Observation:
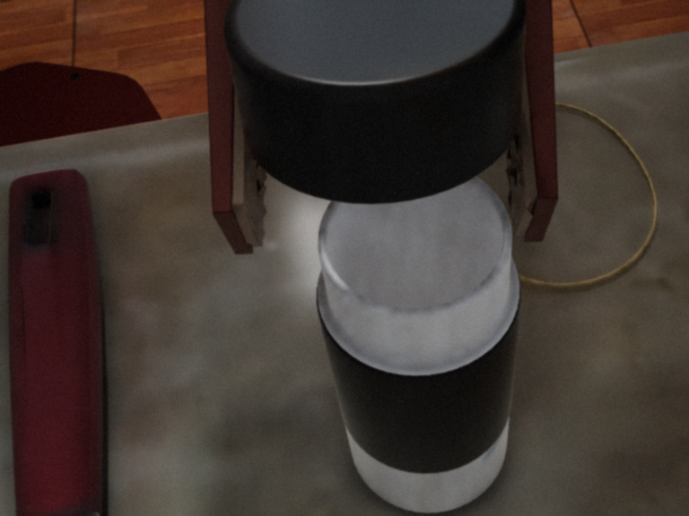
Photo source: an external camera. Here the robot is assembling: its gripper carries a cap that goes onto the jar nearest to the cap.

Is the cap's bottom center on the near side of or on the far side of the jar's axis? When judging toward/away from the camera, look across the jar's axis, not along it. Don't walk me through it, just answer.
near side

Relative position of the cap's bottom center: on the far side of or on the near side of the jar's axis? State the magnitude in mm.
near side, 2 mm

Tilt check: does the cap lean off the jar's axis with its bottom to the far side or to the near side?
near side

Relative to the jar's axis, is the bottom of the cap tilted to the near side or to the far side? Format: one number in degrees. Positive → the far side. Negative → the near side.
-10.1
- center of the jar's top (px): (414, 231)
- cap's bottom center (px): (381, 113)
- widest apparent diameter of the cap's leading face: 277 px
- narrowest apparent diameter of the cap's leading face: 166 px
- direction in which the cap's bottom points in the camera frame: [0.09, 0.71, 0.70]
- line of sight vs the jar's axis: 36.6 degrees

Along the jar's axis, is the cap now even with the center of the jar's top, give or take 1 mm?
no
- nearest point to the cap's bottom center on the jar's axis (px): (408, 105)
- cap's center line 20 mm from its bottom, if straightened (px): (374, 28)
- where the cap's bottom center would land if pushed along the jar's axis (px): (391, 239)
